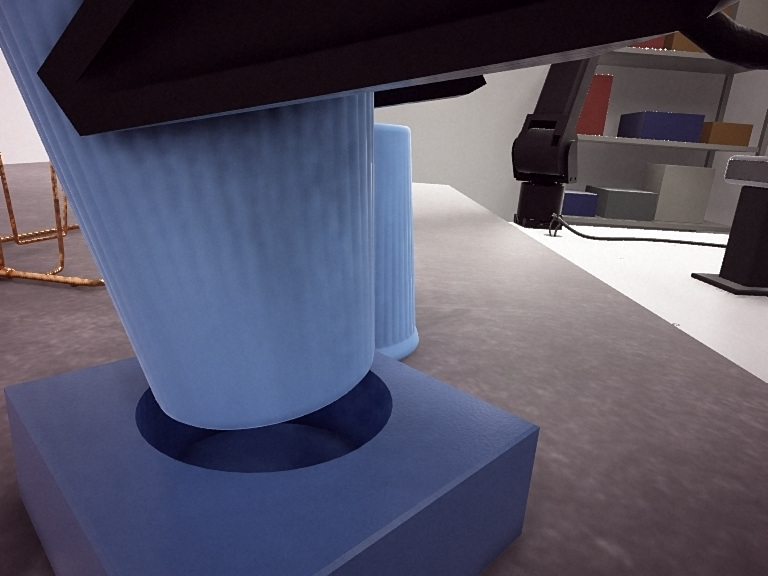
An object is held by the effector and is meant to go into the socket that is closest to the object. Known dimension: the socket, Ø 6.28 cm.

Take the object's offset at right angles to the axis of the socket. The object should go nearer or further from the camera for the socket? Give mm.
Nearer, 2.8 mm.

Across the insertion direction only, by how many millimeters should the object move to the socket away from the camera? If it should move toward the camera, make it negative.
-2.8 mm

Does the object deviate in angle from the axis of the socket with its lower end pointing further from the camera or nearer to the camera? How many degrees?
1° further

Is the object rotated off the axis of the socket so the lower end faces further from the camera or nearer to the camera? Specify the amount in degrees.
1° further

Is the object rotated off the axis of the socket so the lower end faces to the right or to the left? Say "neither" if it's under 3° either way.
Right

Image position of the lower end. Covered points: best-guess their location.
(270, 369)

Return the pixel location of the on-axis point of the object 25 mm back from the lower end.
(251, 278)

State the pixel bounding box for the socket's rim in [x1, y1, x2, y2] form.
[135, 347, 392, 472]

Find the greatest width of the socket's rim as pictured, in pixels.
257

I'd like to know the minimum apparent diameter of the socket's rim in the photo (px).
124

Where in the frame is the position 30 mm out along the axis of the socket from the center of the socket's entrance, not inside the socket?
(271, 283)

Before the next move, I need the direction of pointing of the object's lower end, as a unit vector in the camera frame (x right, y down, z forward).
[0.10, 0.94, 0.33]

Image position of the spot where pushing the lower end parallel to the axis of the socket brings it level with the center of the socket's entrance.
(270, 390)
